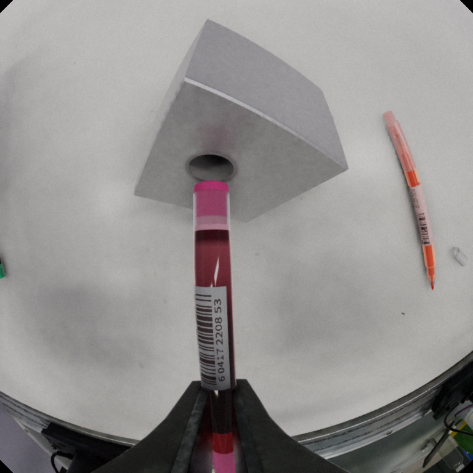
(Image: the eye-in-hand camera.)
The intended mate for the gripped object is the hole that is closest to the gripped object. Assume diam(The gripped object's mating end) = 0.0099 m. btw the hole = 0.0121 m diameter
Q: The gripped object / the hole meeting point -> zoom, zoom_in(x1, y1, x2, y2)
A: zoom_in(100, 110, 290, 300)
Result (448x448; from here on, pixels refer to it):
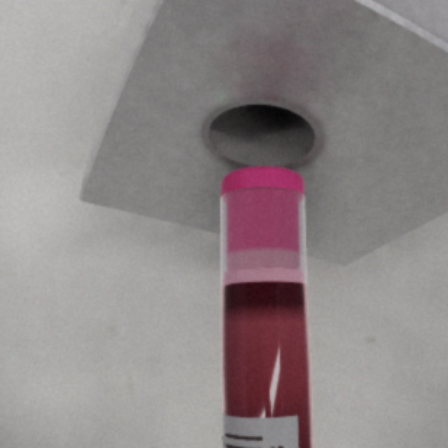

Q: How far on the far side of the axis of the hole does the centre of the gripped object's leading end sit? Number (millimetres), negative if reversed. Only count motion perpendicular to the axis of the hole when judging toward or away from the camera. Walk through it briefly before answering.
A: Leading end at (262, 177), hole at (261, 137)
Gap along the axis ≈ 2.6 mm
Pushed straight in, it lands at (263, 158)
Its miss has a component of 20.8 px farther from the camera
Scale that way ≈ 4.79 px/mm
Offset = 20.8 / 4.79 = 4.3 mm
Answer: 4.3

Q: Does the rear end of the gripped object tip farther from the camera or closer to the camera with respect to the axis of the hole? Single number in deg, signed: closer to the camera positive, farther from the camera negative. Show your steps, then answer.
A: If it were straight, the gripped object would be seen about 59° from end-on
It's seen about 73° from end-on
Its rear end leans 73 - 59 = 14° farther from the camera, so its leading end points closer to the camera
Answer: -14
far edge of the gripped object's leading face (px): (260, 188)
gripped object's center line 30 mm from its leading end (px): (268, 436)
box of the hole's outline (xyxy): [208, 104, 315, 166]
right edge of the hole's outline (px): (314, 142)
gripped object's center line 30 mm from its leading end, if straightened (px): (248, 441)
